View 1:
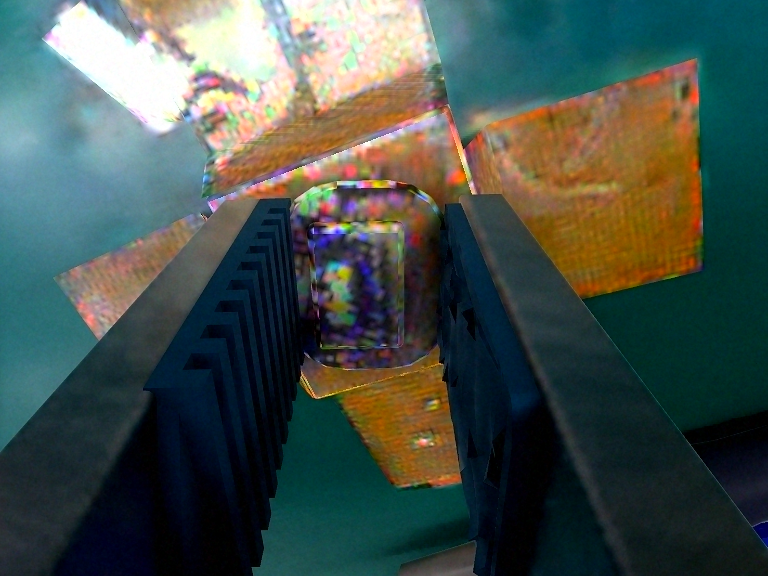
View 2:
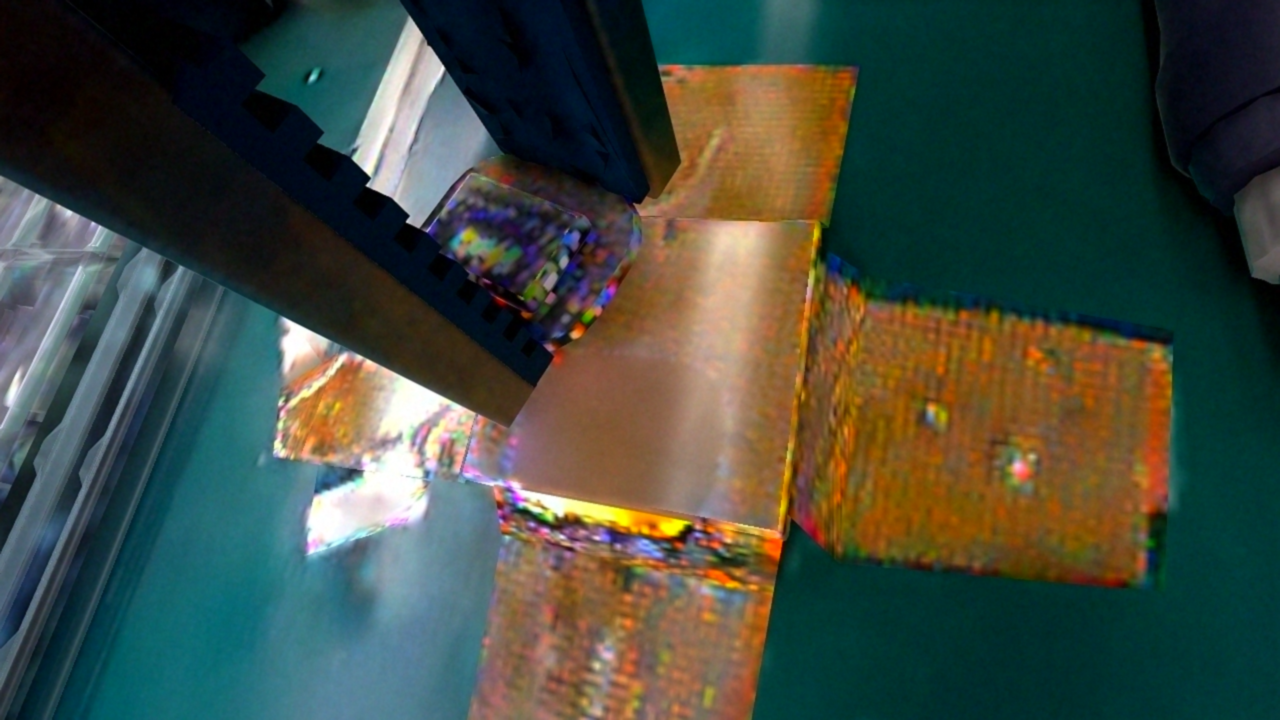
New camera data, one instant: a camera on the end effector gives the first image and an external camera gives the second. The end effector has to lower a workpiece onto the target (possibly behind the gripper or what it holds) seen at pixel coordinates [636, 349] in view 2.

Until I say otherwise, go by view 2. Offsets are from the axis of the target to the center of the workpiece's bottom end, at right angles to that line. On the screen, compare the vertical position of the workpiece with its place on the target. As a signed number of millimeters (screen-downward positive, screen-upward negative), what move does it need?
+5.9 mm

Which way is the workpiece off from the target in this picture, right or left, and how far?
Left, 8.0 mm

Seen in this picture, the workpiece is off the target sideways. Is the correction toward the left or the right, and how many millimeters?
Toward the right, 8.0 mm

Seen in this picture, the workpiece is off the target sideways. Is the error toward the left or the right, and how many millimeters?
Toward the left, 8.0 mm

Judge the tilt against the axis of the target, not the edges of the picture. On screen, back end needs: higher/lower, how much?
Lower, 3.5°

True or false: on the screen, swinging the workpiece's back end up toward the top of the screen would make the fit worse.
True

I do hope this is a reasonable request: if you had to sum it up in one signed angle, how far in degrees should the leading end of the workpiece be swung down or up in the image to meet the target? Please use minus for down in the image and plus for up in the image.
+3.5°
